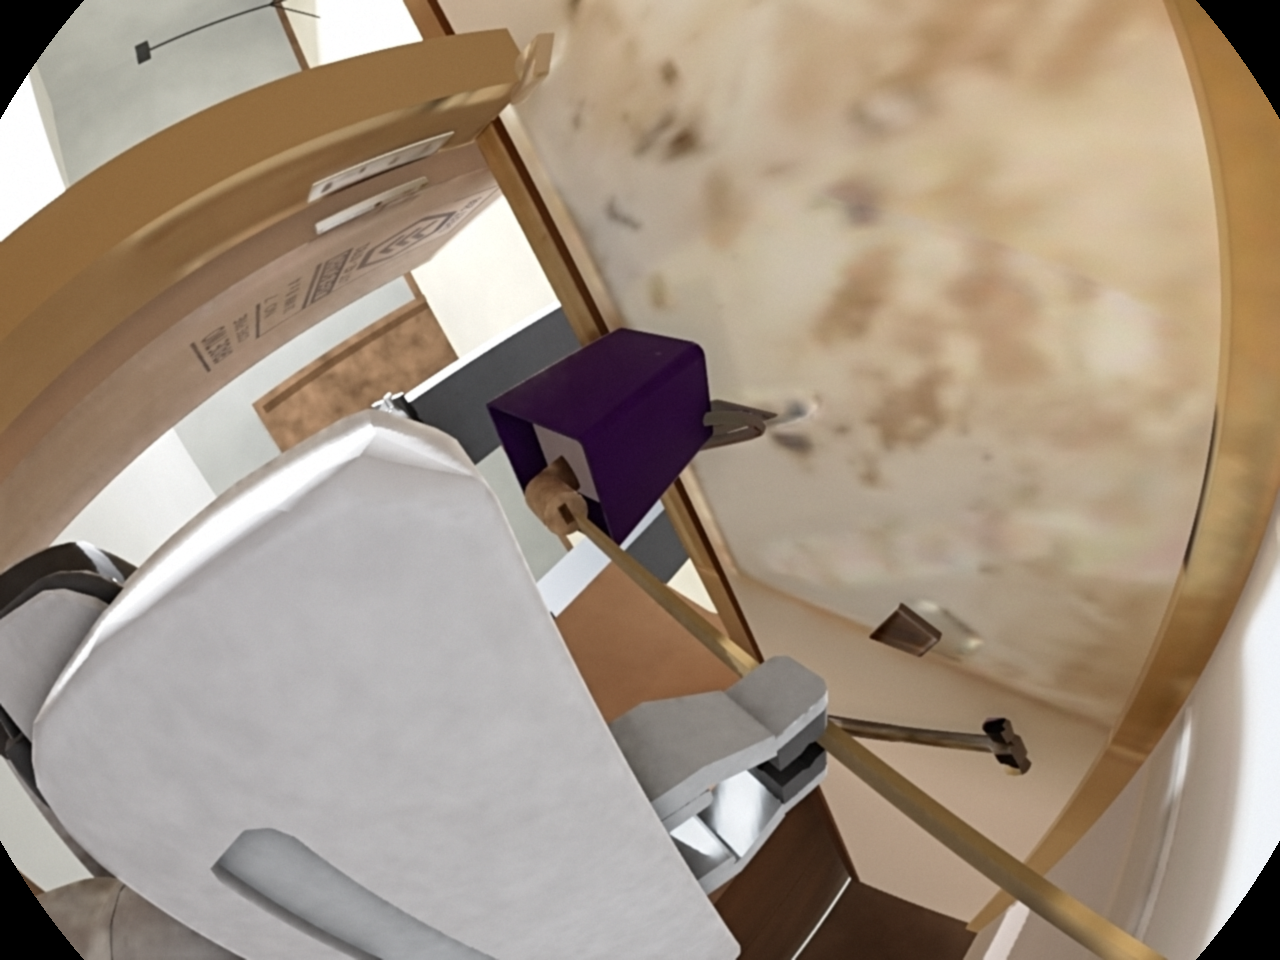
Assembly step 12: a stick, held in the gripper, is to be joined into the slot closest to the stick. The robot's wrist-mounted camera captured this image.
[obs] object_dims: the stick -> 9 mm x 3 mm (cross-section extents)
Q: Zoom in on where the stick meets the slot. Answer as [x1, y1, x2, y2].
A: [520, 470, 620, 570]
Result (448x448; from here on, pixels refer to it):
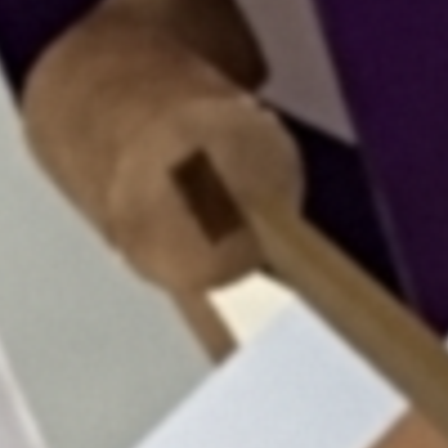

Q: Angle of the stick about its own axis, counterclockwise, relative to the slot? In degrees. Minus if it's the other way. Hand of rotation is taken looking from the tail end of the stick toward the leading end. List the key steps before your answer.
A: Across its leading end, its midline runs from [259, 240] to [284, 227]
Matched to the slot, that would run from [260, 241] to [283, 225]
So it's rolled about 8° clockwise
Final answer: -8

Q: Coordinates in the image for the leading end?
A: [272, 233]

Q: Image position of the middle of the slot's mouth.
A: [207, 196]

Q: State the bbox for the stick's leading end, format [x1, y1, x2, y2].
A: [245, 191, 298, 275]

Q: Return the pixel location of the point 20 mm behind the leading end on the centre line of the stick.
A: [347, 302]

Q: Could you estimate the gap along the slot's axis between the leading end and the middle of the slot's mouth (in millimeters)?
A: 12.0

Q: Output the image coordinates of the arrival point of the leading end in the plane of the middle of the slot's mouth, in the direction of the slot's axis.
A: [232, 198]

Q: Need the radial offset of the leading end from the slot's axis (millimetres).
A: 3.0
